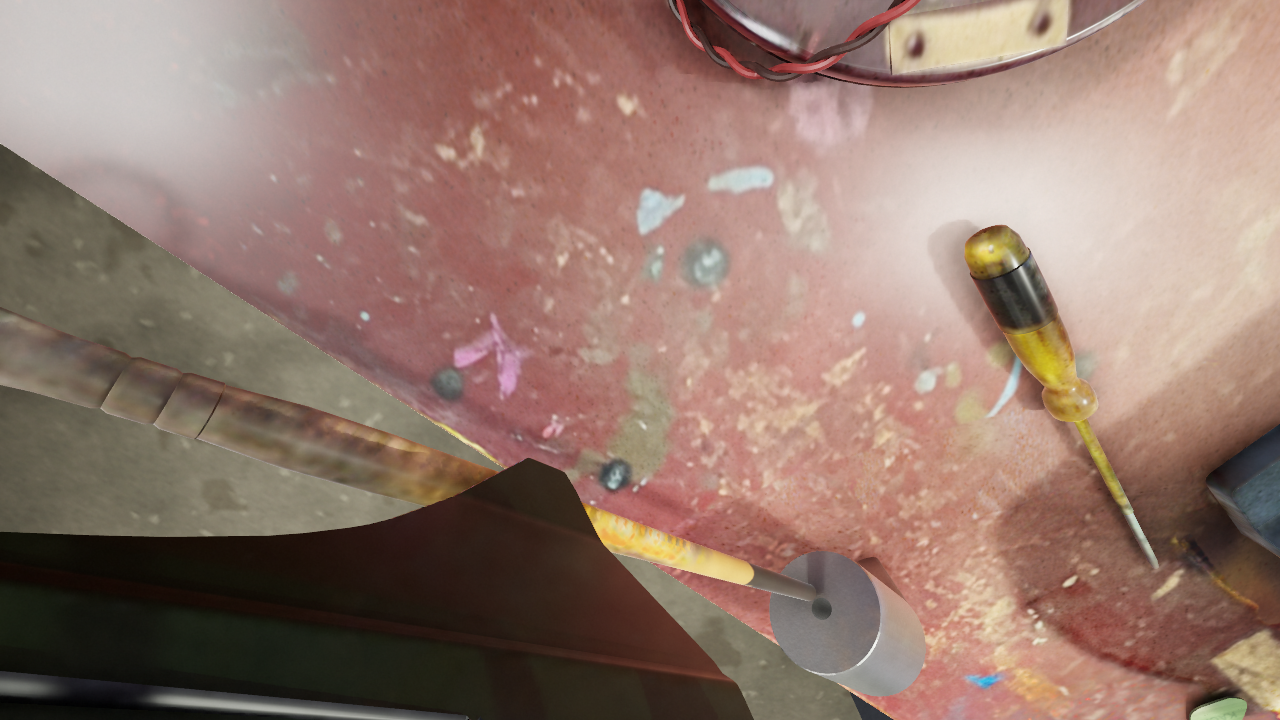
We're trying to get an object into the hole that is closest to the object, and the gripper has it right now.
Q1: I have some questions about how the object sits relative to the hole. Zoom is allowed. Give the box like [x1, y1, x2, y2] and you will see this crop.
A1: [750, 550, 850, 650]
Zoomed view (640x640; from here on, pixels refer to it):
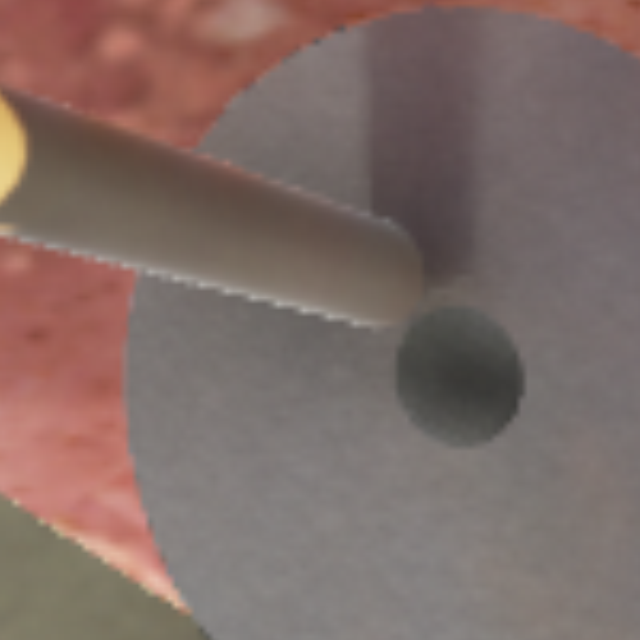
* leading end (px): (390, 277)
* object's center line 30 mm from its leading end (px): (155, 204)
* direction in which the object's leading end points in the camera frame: [0.68, 0.41, 0.61]
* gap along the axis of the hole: 4 mm
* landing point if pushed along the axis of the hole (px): (418, 294)
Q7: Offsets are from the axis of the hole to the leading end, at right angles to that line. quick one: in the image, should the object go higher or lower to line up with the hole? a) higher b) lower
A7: b
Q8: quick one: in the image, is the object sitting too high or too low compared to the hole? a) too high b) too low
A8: a
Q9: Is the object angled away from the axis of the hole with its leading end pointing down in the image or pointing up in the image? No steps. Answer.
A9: up
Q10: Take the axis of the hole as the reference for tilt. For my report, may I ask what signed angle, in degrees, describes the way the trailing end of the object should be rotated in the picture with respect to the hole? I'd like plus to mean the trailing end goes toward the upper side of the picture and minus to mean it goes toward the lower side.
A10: +7°
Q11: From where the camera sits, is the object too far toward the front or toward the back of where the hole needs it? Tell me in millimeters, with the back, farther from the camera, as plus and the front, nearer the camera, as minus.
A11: +5 mm
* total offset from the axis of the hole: 6 mm
